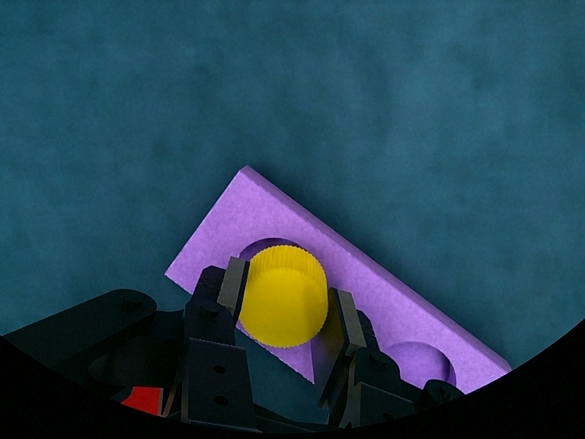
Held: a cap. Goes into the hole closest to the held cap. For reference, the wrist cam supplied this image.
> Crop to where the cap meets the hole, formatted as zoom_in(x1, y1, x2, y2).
zoom_in(190, 170, 390, 370)
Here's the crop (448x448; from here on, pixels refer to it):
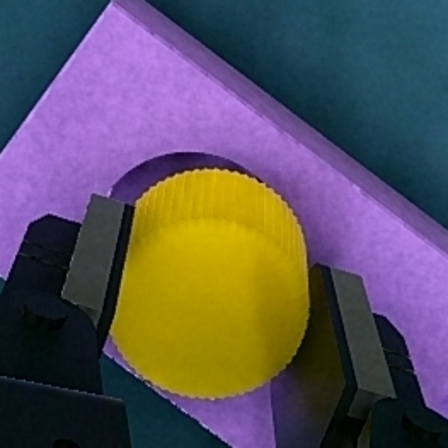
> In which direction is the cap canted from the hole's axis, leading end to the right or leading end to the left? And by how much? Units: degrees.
left, 6°
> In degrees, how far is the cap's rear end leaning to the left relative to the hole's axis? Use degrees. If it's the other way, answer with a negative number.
-6
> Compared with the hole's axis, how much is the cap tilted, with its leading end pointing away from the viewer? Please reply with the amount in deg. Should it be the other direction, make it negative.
-6
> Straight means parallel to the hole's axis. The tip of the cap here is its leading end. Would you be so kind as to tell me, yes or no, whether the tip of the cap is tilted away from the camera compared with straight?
No
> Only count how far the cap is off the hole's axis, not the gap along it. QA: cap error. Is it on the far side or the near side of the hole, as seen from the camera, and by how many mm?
Near side, 1.6 mm
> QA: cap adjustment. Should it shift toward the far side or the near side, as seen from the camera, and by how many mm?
Far side, 1.6 mm
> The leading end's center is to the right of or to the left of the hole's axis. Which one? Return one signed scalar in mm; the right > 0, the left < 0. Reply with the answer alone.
3.2
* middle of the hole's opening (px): (191, 250)
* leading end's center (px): (211, 254)
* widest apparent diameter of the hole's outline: 203 px
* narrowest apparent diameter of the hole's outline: 192 px
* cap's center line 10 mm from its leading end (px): (209, 285)
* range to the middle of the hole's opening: 19.1 cm
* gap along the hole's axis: 3.1 mm
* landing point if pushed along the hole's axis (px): (213, 248)
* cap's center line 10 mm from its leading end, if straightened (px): (204, 277)
